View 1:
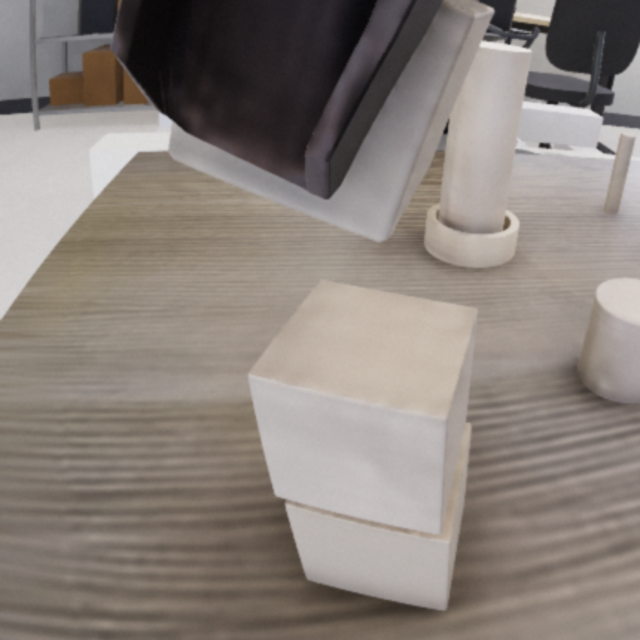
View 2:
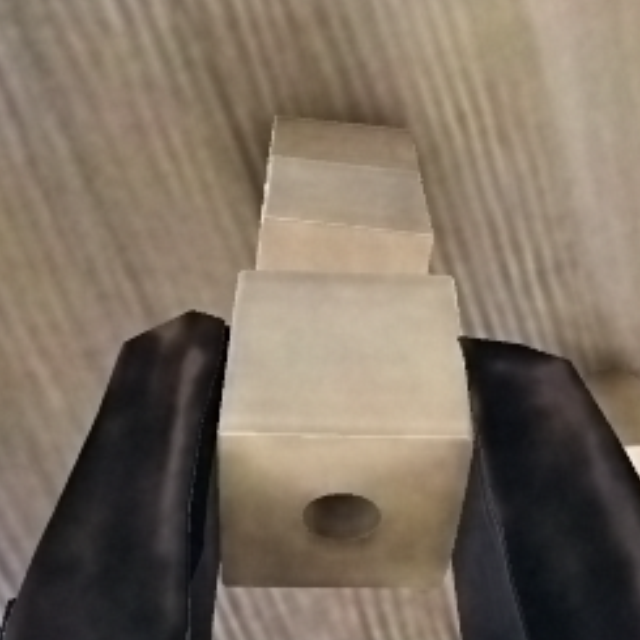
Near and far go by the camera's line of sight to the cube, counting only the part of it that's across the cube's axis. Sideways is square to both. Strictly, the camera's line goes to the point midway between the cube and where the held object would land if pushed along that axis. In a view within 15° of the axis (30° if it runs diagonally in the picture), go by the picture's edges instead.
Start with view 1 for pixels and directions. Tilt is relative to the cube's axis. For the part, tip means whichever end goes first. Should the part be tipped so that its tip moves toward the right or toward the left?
Its tip should move toward the right.
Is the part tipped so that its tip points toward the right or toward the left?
Its tip points toward the left.
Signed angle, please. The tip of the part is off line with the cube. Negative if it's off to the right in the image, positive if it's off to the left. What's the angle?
13°
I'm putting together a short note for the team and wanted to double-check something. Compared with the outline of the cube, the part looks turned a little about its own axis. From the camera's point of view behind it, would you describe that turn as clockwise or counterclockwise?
Counterclockwise
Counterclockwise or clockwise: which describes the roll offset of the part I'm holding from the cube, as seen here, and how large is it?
Counterclockwise, 4°.
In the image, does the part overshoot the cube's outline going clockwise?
No.
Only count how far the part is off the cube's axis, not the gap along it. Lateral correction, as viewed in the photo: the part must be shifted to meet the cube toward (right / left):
Right
